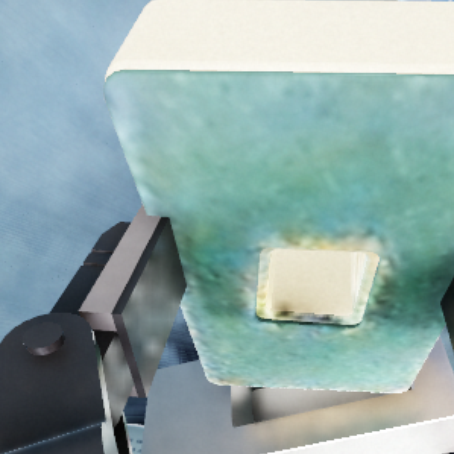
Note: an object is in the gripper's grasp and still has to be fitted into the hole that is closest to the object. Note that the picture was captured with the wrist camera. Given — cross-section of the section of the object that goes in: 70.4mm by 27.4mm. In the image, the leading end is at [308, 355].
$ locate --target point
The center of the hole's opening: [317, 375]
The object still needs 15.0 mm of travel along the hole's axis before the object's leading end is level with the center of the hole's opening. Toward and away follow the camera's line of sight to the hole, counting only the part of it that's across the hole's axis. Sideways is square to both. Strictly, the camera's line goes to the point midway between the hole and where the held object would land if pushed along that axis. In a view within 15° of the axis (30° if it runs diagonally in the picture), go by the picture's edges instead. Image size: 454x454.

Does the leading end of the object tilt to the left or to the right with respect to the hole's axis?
left
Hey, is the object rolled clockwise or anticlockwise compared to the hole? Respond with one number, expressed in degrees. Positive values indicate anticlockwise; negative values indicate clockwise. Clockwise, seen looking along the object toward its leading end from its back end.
-9
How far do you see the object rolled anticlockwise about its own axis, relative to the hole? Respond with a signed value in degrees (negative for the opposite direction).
-9
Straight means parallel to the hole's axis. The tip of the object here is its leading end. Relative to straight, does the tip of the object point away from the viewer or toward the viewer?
away
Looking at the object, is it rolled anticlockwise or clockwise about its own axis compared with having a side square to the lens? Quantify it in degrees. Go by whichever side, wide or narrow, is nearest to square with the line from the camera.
2° anticlockwise
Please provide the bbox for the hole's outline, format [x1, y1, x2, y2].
[231, 325, 416, 428]
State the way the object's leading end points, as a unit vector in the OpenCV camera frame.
[-0.05, 0.58, 0.81]
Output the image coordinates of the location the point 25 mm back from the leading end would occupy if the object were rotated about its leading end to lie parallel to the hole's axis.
[290, 318]
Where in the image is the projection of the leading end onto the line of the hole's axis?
[308, 357]
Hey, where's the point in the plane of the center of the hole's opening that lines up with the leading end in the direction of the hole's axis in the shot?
[317, 374]
